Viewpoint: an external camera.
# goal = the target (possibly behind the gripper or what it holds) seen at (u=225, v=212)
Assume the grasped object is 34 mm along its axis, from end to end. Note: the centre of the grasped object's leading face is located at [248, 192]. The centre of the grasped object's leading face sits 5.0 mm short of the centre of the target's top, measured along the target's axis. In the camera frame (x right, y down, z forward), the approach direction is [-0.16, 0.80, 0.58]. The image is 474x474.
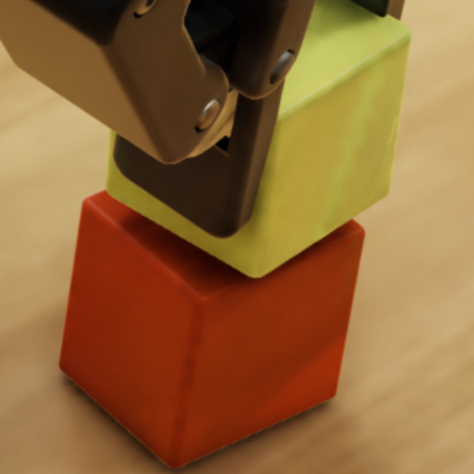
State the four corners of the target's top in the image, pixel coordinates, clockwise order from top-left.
[78, 195], [249, 128], [372, 230], [200, 301]
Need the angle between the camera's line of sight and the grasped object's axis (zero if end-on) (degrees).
43 degrees
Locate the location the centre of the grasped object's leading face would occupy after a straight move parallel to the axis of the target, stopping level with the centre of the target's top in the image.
[243, 218]
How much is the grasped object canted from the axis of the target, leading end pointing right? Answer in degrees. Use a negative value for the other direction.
3
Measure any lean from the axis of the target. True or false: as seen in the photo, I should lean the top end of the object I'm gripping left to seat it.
False
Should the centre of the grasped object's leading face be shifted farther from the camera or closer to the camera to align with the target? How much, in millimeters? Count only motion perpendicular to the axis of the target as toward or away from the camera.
Farther, 1 mm
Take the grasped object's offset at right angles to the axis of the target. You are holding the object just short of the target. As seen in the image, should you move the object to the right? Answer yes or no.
No
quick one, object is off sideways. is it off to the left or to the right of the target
to the right
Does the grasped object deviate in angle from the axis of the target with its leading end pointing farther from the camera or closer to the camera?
Farther
